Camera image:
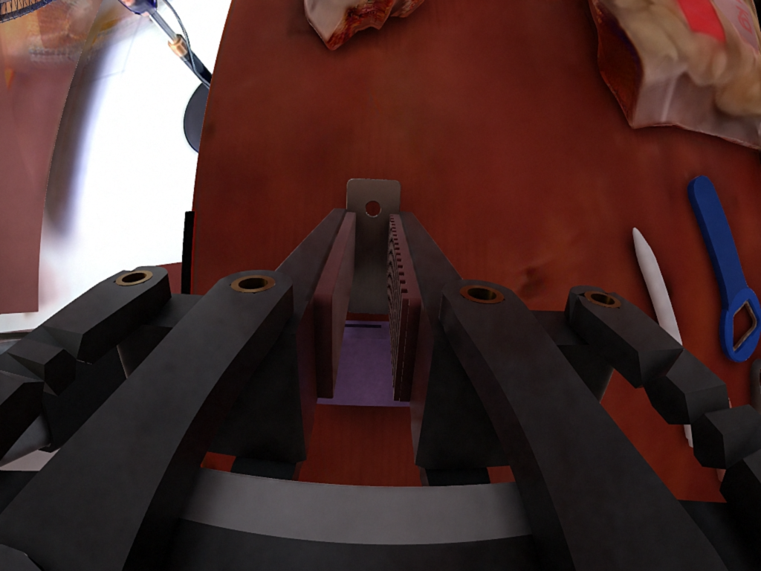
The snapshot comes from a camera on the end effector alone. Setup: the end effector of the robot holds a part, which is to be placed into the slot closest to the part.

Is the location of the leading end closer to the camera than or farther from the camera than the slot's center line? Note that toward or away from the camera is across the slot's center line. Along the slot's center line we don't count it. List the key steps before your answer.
Leading end at (368, 313), slot at (354, 325)
Gap along the axis ≈ 3.8 mm
Pushed straight in, it lands at (368, 322)
Its miss has a component of 3.1 px farther from the camera
Scale that way ≈ 1.15 px/mm
Offset = 3.1 / 1.15 = 2.7 mm
Final answer: farther
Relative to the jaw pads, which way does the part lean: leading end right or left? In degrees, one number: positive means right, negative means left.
0
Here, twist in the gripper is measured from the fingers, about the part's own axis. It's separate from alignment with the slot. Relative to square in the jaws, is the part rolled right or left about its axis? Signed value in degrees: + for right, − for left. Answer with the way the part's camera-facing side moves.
-1
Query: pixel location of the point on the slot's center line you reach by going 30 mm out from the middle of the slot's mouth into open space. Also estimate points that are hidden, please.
(355, 244)
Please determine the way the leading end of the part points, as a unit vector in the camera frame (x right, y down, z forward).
[-0.04, 0.94, 0.32]
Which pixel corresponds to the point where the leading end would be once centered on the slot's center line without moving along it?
(354, 316)
